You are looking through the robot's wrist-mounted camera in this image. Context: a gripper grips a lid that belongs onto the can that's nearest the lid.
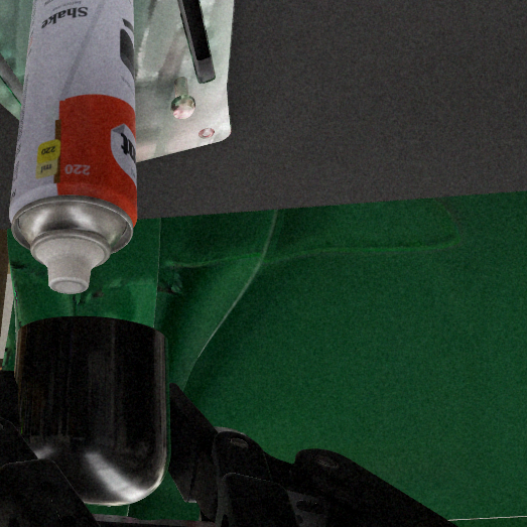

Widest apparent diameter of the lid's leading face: 151 px
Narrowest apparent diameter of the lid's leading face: 42 px

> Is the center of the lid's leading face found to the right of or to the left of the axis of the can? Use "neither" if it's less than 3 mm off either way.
Right

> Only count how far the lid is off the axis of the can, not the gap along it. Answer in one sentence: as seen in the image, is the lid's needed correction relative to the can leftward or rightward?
Its needed correction is leftward.

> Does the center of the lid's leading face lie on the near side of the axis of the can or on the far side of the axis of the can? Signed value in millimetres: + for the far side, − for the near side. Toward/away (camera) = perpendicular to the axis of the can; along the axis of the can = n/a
-2.9

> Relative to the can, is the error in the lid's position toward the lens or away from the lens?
Toward the lens
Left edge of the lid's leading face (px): [17, 335]
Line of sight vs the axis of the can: 68 degrees
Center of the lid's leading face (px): [90, 340]
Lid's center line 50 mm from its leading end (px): [86, 492]
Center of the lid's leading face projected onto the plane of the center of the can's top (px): [91, 285]
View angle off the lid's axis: 74 degrees
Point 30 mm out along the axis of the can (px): [64, 363]
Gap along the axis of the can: 21.5 mm
